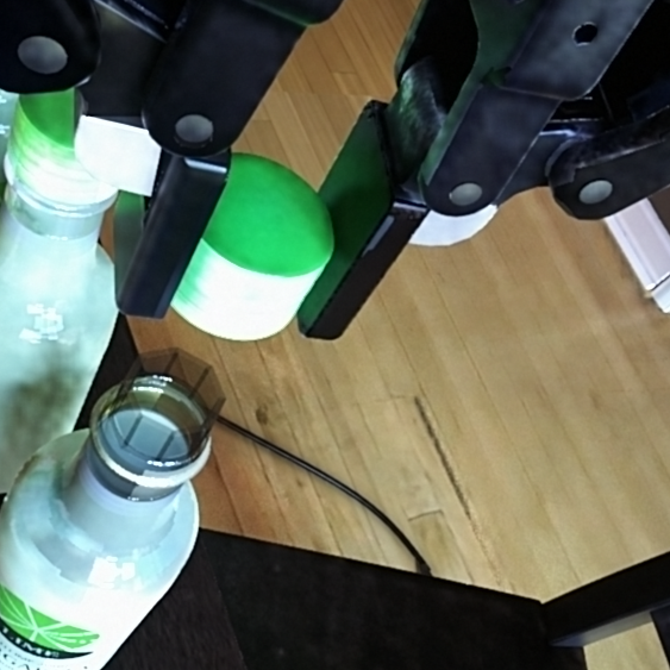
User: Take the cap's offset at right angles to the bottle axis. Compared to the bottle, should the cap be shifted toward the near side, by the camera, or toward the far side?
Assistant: Toward the near side, 4.5 mm.
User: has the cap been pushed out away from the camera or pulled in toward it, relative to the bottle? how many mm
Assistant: pushed out away from the camera, 4.5 mm
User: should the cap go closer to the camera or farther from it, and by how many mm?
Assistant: closer to the camera, 4.5 mm
